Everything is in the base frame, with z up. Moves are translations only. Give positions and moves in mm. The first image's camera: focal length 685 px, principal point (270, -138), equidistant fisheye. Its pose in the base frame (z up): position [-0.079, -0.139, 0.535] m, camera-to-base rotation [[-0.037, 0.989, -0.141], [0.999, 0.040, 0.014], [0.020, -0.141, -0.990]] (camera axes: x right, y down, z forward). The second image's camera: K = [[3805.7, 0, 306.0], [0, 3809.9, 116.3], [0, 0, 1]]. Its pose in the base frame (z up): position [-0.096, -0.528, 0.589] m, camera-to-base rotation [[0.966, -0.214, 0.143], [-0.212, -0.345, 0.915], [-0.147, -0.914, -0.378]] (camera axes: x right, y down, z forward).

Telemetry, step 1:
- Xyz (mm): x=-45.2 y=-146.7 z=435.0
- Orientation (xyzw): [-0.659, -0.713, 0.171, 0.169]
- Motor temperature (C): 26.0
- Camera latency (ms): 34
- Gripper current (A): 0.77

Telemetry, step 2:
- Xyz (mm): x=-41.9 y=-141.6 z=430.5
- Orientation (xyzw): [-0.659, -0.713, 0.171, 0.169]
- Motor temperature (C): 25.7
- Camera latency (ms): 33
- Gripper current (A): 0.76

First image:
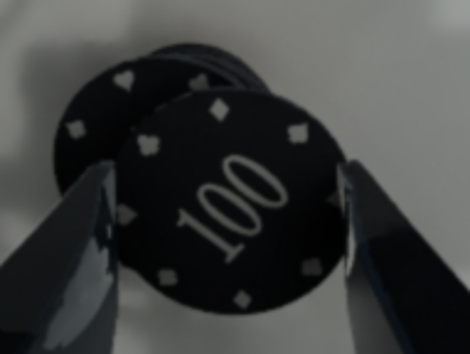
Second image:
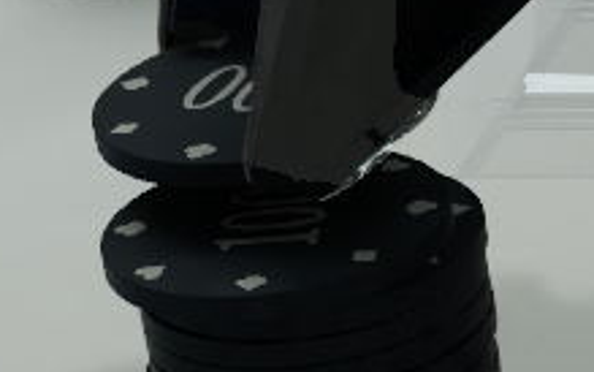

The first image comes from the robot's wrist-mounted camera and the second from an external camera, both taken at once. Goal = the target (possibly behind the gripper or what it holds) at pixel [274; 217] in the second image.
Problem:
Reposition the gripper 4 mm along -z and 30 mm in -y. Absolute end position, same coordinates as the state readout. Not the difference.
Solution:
x=-41.9 y=-171.6 z=426.5
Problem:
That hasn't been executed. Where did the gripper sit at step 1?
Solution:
x=-45.2 y=-146.7 z=435.0
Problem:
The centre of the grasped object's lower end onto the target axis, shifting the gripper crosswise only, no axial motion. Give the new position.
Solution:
x=-44.7 y=-153.3 z=430.5
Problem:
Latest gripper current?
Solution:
0.76 A
